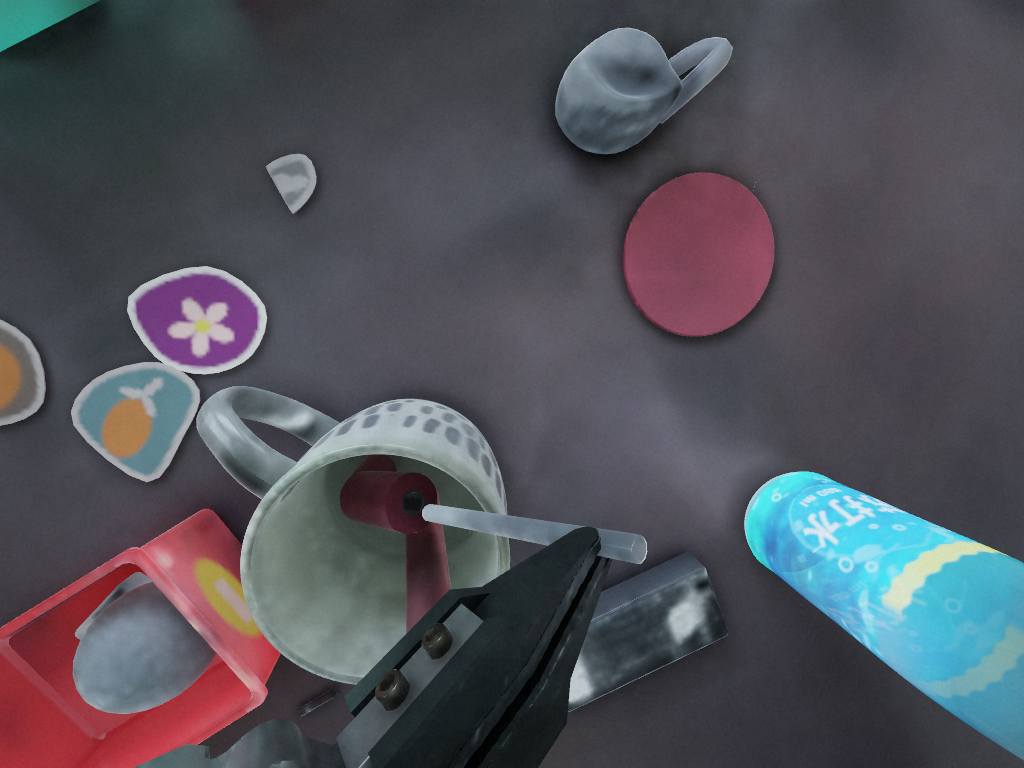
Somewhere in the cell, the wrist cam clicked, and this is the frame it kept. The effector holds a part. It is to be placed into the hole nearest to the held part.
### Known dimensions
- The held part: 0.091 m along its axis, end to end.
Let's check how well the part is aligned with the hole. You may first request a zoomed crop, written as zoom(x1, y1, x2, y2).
zoom(370, 460, 480, 570)
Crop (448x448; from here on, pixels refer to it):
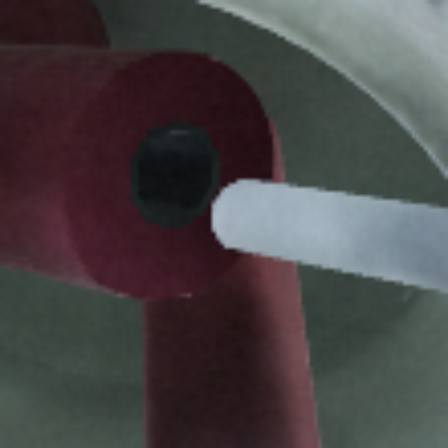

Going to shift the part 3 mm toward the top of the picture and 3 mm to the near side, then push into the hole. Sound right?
Yes. It's already straight, so go ahead.

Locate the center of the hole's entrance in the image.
[175, 174]

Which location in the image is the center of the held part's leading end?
[237, 213]

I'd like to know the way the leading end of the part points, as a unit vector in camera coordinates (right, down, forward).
[-0.68, 0.13, 0.72]

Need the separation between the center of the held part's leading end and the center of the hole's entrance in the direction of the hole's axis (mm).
8

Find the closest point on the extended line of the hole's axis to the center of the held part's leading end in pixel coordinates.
[220, 180]

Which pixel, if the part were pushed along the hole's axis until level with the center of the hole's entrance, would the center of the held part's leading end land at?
[191, 206]

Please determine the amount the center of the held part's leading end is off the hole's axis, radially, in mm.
4
